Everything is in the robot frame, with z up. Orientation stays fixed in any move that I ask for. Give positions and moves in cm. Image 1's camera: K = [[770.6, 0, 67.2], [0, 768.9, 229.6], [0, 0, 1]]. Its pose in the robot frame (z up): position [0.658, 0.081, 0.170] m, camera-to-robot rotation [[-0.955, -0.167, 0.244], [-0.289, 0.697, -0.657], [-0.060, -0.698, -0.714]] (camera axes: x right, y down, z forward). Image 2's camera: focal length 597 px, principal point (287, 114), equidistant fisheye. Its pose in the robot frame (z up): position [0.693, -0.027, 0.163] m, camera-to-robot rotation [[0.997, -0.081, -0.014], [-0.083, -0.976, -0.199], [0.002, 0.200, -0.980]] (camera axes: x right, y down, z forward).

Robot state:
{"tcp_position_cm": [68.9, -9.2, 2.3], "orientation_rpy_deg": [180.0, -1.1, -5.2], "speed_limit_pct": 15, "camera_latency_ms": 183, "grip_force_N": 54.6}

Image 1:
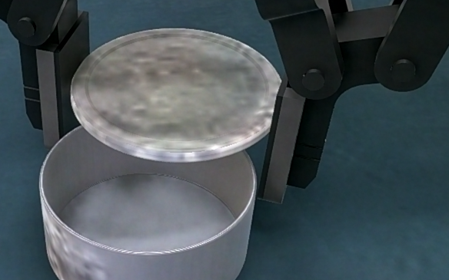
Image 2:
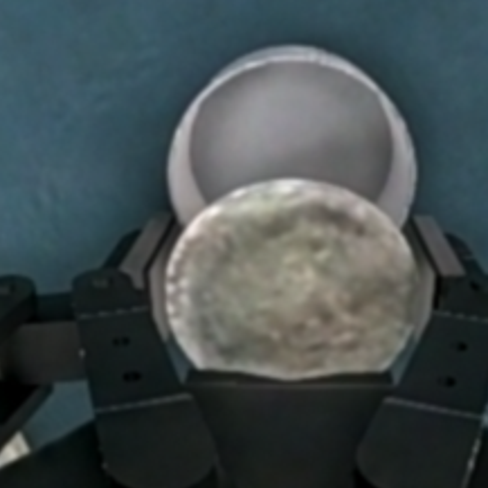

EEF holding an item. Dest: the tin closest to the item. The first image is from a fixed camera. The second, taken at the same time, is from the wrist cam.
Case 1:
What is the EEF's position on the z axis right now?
2.3 cm
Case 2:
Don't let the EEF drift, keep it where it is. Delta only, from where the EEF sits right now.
[0.0, 0.0, 0.0]
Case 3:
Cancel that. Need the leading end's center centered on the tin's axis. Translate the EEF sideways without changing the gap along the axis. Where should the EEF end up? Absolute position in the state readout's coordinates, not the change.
[69.1, -6.6, 2.3]
